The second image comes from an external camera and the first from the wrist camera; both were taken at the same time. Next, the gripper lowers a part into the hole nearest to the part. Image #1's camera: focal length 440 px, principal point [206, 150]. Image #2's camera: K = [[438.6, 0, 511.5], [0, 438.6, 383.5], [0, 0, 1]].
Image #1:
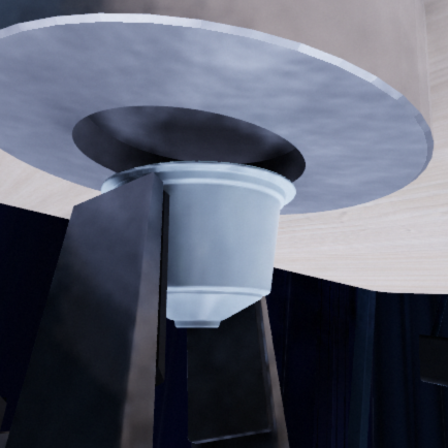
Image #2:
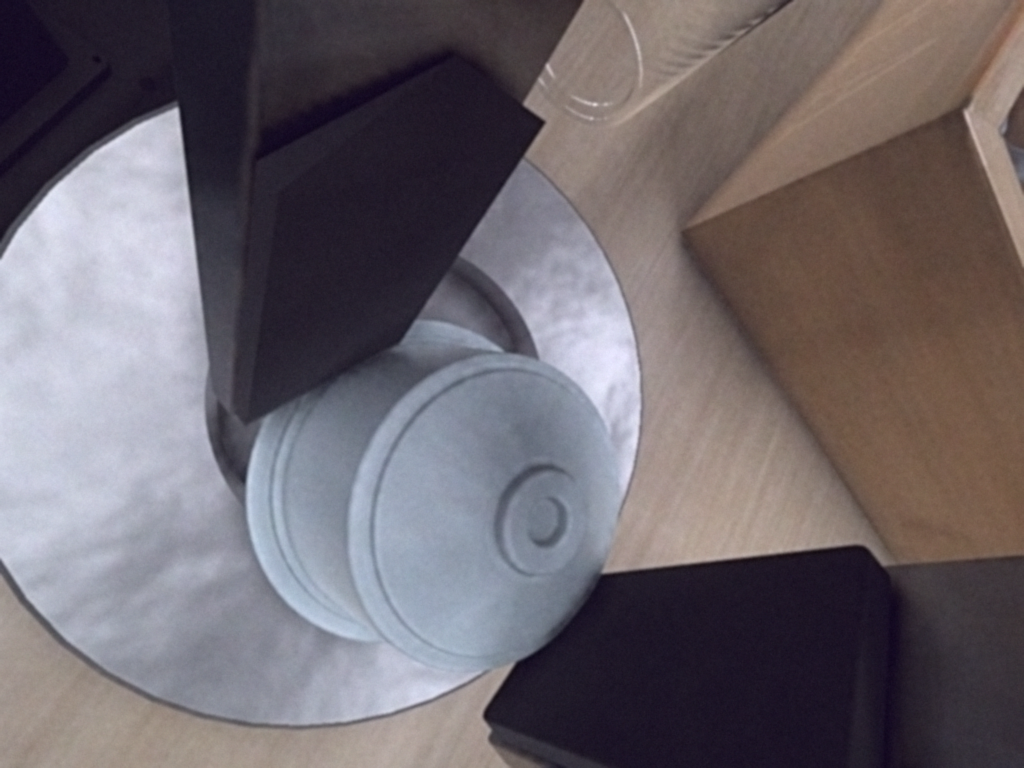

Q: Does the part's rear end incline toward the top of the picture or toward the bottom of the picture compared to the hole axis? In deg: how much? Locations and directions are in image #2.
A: up, 1°

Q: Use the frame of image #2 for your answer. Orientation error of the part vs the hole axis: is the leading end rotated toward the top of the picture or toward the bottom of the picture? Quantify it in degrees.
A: down, 1°

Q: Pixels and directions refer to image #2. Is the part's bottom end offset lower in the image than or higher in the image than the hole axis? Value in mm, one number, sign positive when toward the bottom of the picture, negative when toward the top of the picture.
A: +13.4

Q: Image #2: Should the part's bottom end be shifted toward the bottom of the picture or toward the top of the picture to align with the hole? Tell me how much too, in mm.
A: up, 13.4 mm
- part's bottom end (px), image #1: [198, 190]
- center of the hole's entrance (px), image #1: [188, 159]
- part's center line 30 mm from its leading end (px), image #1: [197, 301]
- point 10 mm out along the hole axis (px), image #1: [182, 196]
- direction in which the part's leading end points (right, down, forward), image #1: [0.00, -0.93, 0.37]
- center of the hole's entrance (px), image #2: [401, 398]
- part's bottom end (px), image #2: [425, 474]
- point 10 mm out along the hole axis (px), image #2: [413, 399]
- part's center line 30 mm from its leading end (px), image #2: [517, 510]
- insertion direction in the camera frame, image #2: [-0.42, 0.02, 0.91]
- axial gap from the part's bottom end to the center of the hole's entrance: 4.1 mm
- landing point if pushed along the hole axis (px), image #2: [420, 471]
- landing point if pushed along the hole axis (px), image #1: [200, 177]
